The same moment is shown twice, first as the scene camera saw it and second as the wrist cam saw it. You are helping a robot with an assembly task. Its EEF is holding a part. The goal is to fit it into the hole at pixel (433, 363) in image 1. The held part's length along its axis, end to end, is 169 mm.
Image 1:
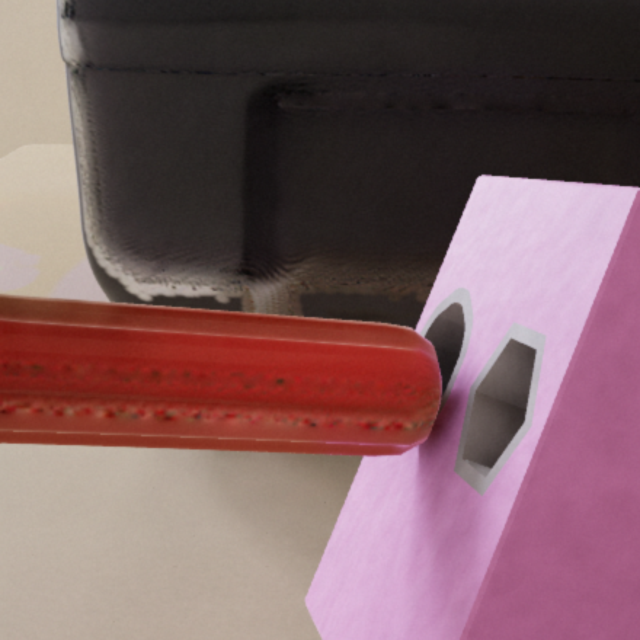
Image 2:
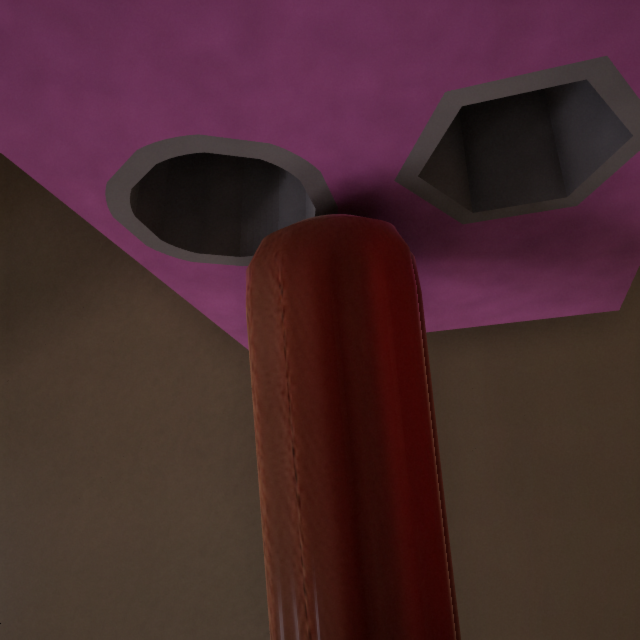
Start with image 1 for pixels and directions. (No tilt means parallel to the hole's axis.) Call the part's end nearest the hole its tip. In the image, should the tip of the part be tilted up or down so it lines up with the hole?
down
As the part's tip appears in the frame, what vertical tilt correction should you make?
Tip tilted down
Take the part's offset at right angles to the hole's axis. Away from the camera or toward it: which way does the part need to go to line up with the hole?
away
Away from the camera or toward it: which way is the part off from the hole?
toward
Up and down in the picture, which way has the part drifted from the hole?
Down
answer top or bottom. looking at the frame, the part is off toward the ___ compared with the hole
bottom
